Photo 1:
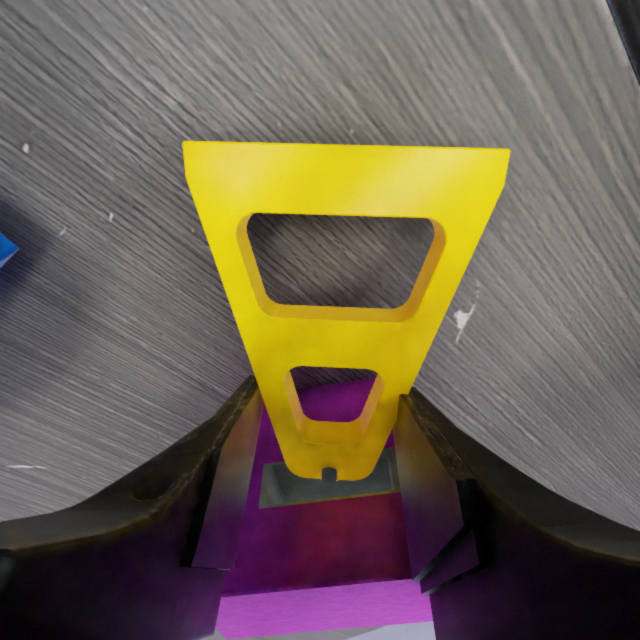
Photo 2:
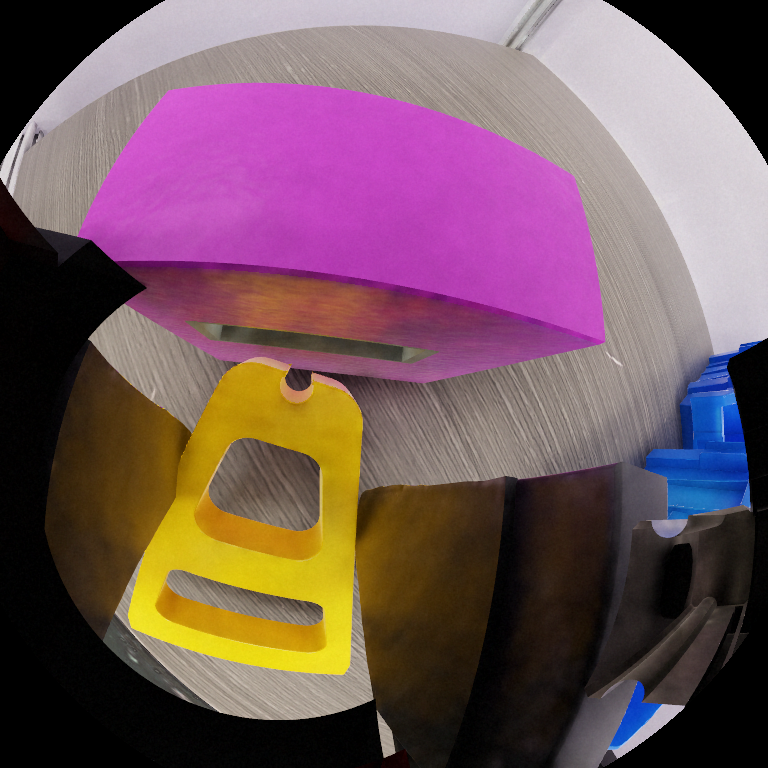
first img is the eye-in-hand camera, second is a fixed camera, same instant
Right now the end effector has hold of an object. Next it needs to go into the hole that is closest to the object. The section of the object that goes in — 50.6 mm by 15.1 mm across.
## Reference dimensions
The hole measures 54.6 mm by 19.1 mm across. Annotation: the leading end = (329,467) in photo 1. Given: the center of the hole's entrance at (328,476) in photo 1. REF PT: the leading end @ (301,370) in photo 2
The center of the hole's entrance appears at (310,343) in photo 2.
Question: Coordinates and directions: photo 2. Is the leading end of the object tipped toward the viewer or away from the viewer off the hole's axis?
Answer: toward
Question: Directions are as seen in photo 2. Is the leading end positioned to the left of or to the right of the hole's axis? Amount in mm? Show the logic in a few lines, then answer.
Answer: Leading end at (301,370), hole at (310,343)
Gap along the axis ≈ 7.1 mm
Pushed straight in, it lands at (305,342)
Its miss has a component of 5.9 px to the left
Scale that way ≈ 3.89 px/mm
Offset = 5.9 / 3.89 = 1.5 mm
Answer: left, 1.5 mm
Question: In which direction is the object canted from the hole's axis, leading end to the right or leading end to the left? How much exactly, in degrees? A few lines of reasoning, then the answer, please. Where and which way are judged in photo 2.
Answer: Leading end at (301,370)
50 mm back along its center line: (258,529)
If it were straight, that would be at (289,557)
The difference has a component of 34.5 px to the left
At about 3.49 px/mm, that's 34.5 / 3.49 = 9.9 mm
Its rear end leans asin(9.9 / 50) = 11° that way, so its leading end points to the right
Answer: right, 11 degrees
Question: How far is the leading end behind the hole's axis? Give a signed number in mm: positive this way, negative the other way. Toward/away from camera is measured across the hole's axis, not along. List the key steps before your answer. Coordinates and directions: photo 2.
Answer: Photo 2: leading end at (301,370), hole at (310,343)
Photo 1: leading end at (329,467), hole at (328,476)
Let g be the gap along the axis, d the offset away from photo 2's camera, and s the offset to the right in photo 2
s ≈ -1.5 mm
In photo 2 it looks 6.9 mm out along the axis: 0.98 g + 0.21 d = 6.9
In photo 1 it looks 3.4 mm out along the axis: 0.55 g + 0.81 d + 0.21 s = 3.4
Solving: g = 7.1 mm, d = -0.2 mm
Answer: -0.2
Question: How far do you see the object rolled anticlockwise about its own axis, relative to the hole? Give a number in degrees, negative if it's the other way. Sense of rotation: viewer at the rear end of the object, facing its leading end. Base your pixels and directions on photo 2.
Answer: -3
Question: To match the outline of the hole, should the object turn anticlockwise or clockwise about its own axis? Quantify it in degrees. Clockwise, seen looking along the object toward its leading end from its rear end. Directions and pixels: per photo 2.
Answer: anticlockwise, 3 degrees
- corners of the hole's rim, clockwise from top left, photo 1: (270,465), (386,450), (394,490), (266,505)
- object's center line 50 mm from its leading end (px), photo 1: (334,363)
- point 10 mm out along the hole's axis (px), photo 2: (306,382)
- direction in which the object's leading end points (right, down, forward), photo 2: [0.34, -0.94, -0.08]
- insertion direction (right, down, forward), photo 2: [0.09, -0.99, 0.10]
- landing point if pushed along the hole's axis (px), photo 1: (332,476)
